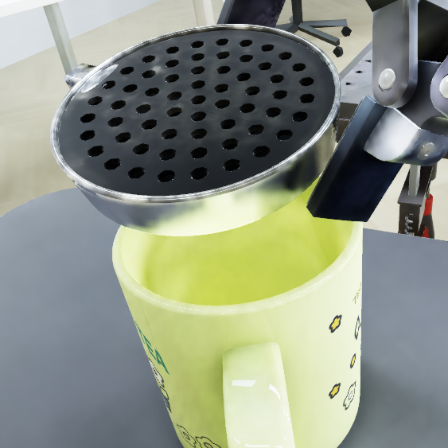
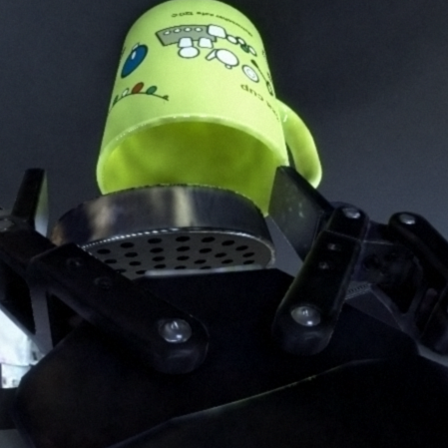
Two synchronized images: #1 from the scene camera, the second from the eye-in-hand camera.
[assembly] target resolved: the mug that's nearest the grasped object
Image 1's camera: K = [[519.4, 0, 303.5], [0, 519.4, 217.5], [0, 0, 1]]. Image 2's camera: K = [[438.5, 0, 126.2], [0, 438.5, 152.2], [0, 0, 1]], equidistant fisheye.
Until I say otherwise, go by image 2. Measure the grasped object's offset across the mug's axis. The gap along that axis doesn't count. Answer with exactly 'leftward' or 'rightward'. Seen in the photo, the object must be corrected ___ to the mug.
rightward
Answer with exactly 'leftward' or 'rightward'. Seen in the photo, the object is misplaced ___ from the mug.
leftward
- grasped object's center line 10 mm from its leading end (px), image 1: [203, 116]
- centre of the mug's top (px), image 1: [238, 222]
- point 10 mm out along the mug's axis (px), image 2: [193, 205]
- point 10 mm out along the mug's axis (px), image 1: [234, 198]
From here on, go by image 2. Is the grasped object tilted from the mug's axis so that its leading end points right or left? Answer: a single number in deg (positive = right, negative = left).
-9
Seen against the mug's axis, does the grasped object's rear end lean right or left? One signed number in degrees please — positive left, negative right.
-9
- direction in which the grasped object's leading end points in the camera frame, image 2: [-0.06, -0.83, 0.56]
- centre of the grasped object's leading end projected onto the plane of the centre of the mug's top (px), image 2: [161, 185]
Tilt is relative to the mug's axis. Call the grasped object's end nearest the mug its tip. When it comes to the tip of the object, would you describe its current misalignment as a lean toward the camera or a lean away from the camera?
Toward
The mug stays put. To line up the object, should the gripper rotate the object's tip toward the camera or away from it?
Rotate the tip 8° away from the camera.
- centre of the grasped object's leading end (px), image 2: [157, 235]
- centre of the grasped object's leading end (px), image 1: [210, 140]
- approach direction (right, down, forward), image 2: [0.10, -0.74, 0.66]
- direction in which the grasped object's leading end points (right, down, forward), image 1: [0.09, 0.67, 0.74]
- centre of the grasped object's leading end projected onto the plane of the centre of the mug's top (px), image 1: [221, 203]
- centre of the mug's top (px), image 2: [193, 187]
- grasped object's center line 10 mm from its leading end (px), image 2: [160, 258]
